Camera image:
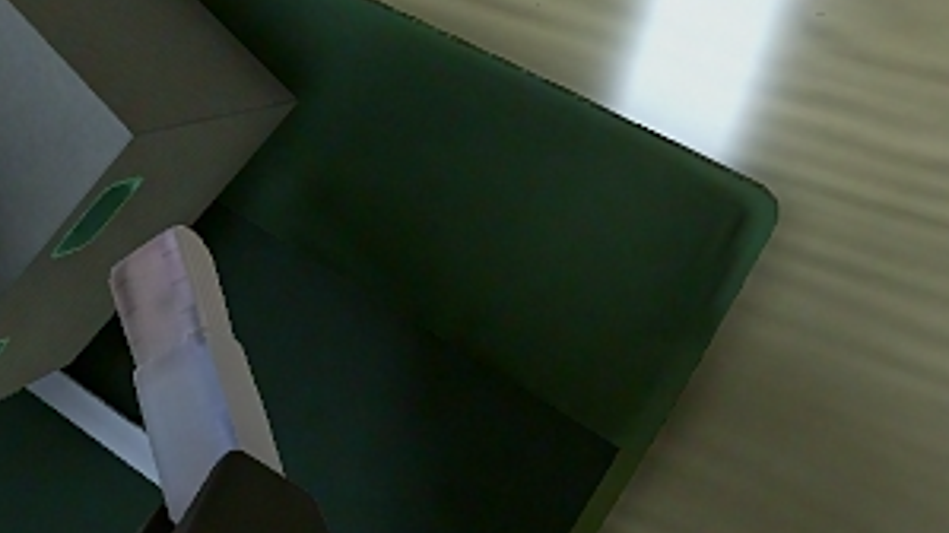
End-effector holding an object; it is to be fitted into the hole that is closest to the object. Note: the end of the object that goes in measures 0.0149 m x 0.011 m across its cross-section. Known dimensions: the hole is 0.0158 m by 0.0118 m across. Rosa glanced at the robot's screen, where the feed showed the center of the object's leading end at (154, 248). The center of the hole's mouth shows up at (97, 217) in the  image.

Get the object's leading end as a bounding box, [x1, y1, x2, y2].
[104, 217, 204, 278]
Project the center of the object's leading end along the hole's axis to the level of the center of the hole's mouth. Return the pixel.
(114, 203)
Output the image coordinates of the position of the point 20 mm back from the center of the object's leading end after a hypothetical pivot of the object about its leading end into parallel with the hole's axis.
(240, 344)
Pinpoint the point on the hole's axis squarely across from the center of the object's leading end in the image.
(138, 262)
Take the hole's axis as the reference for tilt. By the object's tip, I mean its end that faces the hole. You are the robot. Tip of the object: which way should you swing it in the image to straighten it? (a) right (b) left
b
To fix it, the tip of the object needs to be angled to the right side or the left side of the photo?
It needs to be angled to the left side.
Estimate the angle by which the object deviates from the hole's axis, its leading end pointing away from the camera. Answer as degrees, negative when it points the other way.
22.7
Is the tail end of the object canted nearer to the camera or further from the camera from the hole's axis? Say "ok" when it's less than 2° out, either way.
Nearer
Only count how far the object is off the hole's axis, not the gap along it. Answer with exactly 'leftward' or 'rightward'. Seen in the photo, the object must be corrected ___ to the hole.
leftward
